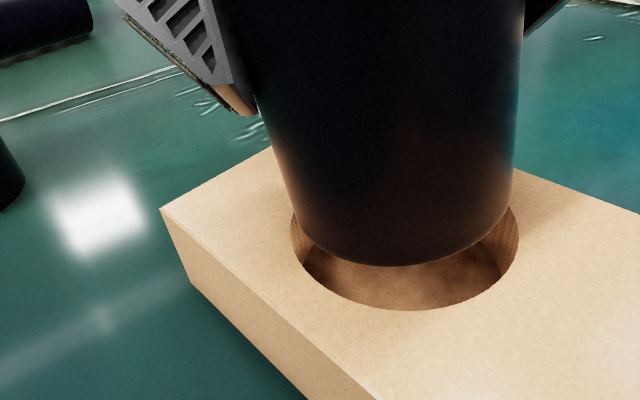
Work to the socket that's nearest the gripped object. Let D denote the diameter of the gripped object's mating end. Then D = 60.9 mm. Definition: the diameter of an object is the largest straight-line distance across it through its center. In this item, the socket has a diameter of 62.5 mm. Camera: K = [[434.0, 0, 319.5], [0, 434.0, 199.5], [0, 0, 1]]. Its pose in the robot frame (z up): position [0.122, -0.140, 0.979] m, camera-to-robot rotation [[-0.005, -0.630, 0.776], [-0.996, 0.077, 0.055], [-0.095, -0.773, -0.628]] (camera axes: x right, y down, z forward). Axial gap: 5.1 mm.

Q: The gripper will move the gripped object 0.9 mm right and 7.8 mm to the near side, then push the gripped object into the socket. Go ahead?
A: Not yet. Swing the gripped object's top 7° right, pivoting on its leading end. Then make that move, and guide it straight in.
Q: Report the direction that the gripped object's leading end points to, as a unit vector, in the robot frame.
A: [0.00, -0.12, -0.99]
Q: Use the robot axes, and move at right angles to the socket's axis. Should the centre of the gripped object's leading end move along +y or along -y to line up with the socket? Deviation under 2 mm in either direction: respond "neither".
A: neither
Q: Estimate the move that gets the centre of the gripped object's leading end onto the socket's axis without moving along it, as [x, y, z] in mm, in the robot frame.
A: [-7.8, 0.4, 0.0]
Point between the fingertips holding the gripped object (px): (396, 87)
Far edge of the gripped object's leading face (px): (398, 132)
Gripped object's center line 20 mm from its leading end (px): (388, 129)
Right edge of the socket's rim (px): (516, 223)
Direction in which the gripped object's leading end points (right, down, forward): [0.22, 0.76, 0.61]
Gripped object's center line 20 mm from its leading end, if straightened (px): (398, 127)
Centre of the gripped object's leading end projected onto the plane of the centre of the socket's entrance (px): (396, 201)
